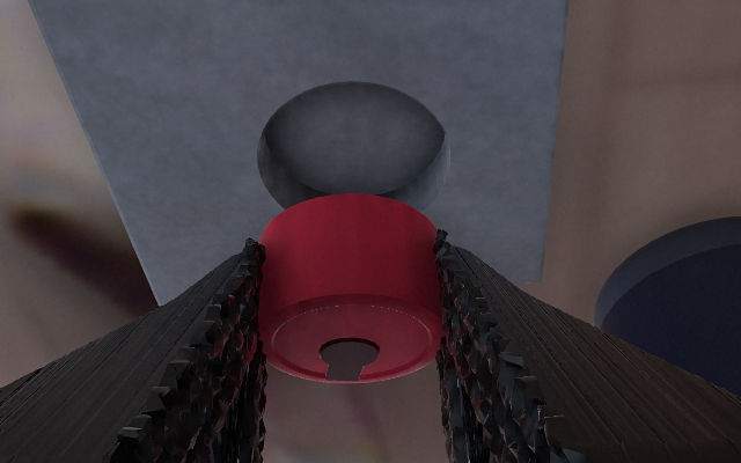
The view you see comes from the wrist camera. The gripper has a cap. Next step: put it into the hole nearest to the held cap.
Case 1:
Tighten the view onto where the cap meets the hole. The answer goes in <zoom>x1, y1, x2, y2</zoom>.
<zoom>180, 53, 590, 463</zoom>
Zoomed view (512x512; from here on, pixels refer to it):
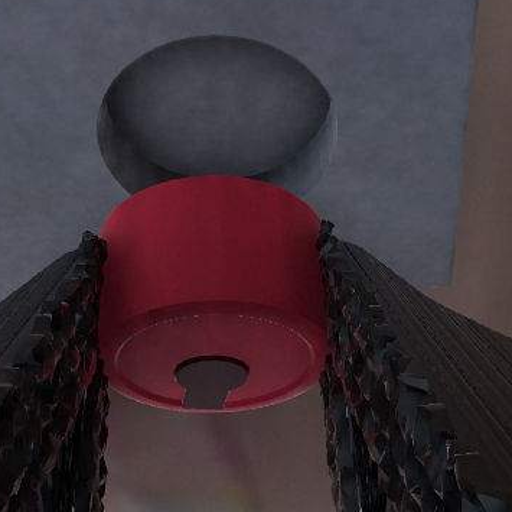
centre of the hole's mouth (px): (217, 137)
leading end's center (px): (212, 243)
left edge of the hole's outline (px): (96, 135)
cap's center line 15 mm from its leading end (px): (214, 338)
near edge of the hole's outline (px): (219, 34)
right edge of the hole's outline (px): (337, 140)
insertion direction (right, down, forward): [0.00, -0.70, 0.72]
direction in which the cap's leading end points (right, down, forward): [-0.03, -0.82, 0.58]
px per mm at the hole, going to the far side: 4.9
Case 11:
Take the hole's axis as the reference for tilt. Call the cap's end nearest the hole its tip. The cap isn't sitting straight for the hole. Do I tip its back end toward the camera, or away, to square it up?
Toward
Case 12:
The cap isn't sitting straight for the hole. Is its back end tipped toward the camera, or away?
Away
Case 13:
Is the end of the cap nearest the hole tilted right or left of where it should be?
left
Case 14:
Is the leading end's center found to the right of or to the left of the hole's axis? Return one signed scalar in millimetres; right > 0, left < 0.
-0.4
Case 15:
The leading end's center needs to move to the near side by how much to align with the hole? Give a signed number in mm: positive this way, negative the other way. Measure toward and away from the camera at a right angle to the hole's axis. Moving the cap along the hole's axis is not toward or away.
0.4
